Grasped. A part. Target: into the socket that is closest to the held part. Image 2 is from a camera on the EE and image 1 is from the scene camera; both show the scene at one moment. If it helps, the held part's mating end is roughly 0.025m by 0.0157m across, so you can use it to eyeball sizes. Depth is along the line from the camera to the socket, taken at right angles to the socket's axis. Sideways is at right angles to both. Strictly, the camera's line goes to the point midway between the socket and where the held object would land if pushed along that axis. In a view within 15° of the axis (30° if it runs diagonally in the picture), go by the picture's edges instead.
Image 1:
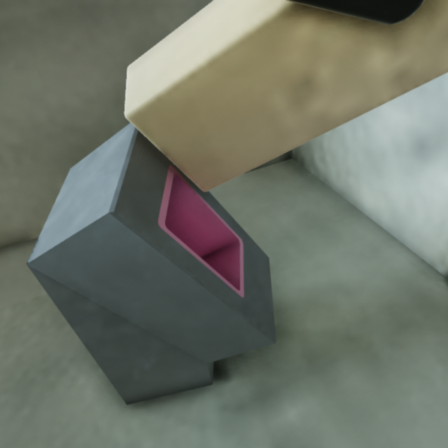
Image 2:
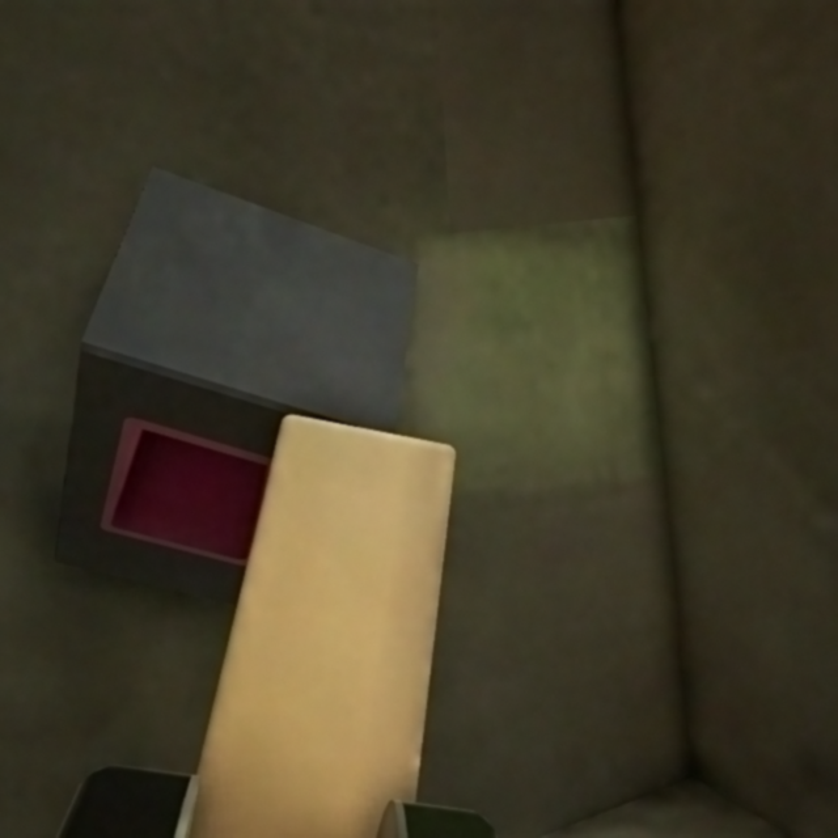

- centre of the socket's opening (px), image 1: (208, 234)
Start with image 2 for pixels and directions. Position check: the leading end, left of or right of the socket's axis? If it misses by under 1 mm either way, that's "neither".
right
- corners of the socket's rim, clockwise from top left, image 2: (134, 427), (300, 474), (244, 560), (109, 526)
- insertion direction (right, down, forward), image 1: [-0.84, 0.34, 0.43]
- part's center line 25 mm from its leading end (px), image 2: (312, 754)
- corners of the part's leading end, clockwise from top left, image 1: (124, 65), (199, 148), (204, 195), (121, 117)
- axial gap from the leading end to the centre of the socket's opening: 2.4 mm
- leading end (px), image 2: (353, 485)
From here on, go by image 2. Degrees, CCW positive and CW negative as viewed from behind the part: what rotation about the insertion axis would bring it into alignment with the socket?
-11°
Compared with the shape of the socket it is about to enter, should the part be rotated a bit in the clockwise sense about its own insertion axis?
Yes
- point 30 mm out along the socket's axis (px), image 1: (335, 172)
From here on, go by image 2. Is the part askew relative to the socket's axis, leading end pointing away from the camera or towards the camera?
towards
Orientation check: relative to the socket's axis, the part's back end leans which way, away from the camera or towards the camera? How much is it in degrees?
away, 2°
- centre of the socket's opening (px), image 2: (197, 502)
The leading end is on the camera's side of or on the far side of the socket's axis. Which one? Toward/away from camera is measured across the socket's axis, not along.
camera's side
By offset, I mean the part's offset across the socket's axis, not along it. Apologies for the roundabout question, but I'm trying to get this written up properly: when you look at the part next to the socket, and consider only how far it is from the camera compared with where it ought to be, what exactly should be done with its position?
Move it farther from the camera
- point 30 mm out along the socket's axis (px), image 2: (118, 786)
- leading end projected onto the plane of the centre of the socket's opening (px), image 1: (159, 141)
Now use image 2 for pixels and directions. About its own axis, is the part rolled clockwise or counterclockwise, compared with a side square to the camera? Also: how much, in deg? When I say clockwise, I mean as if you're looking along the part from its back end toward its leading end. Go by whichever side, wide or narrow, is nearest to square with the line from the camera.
clockwise, 4°
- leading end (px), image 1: (168, 135)
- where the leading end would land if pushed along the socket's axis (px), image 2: (356, 464)
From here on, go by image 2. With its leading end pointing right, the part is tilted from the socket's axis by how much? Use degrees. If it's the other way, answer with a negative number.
-1
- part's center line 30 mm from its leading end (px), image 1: (299, 51)
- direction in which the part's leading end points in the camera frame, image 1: [-0.86, 0.34, 0.39]
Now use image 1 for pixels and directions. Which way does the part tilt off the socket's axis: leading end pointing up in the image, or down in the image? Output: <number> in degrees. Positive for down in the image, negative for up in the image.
-1
